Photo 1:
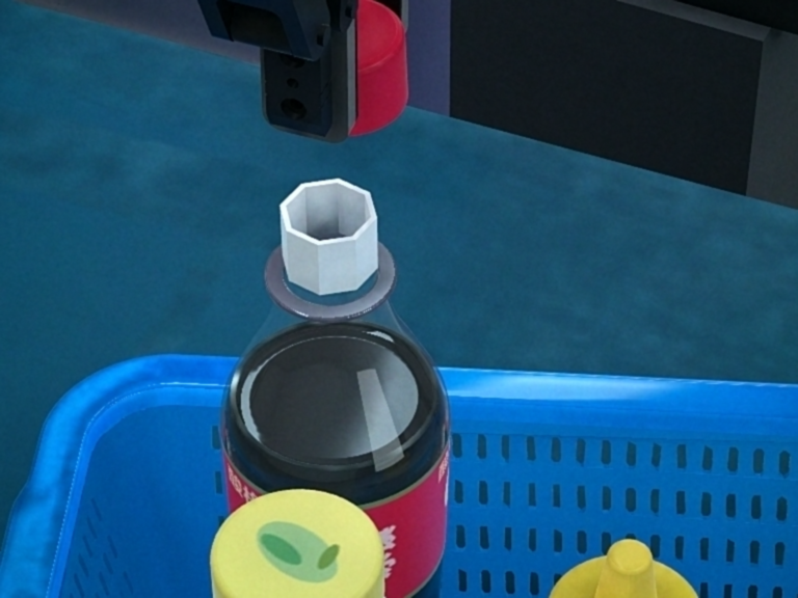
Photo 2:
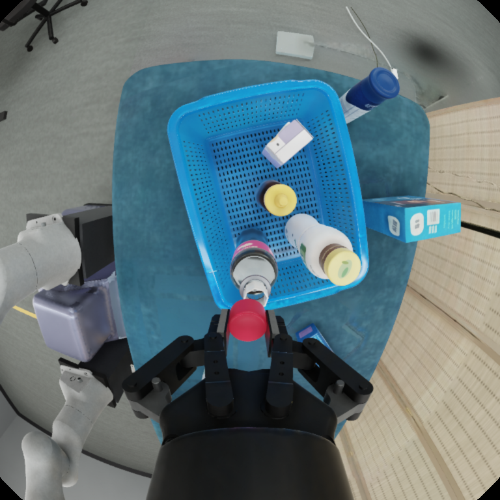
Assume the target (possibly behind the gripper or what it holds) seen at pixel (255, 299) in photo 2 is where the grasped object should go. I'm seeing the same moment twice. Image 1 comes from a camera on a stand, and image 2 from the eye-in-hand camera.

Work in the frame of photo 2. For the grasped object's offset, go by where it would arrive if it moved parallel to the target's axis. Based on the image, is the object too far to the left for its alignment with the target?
Yes

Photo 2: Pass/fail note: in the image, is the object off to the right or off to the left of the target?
Off to the left

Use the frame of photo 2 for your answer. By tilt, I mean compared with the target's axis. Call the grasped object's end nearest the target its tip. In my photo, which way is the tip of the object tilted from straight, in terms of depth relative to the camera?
Toward the camera

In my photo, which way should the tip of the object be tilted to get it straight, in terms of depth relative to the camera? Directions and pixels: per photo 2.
Away from the camera

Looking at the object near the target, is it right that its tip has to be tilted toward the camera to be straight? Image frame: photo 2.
No

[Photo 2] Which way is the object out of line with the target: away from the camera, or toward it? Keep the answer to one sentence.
It is out of line toward the camera.

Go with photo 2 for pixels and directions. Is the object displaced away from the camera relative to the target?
No

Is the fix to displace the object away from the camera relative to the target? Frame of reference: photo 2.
Yes
